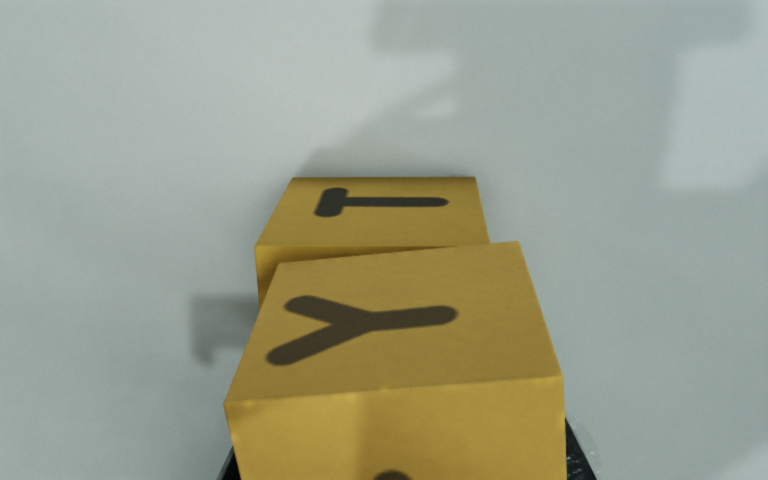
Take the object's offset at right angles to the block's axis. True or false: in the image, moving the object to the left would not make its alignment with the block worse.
True
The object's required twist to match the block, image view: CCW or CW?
CW
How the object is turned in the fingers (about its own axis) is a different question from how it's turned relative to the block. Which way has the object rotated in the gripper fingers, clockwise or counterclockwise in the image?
Counterclockwise
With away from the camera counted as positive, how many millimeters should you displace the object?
0.7 mm
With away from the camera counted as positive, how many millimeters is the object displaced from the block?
-0.7 mm
